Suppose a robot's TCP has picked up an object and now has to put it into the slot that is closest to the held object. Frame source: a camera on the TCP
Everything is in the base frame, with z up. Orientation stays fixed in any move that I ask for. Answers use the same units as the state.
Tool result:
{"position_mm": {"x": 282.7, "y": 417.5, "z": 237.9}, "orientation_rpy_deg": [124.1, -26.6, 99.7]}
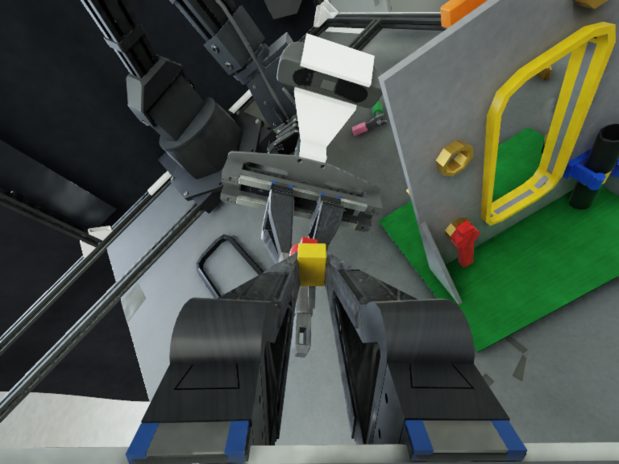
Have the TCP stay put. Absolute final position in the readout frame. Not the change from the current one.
{"x": 282.7, "y": 417.5, "z": 237.9}
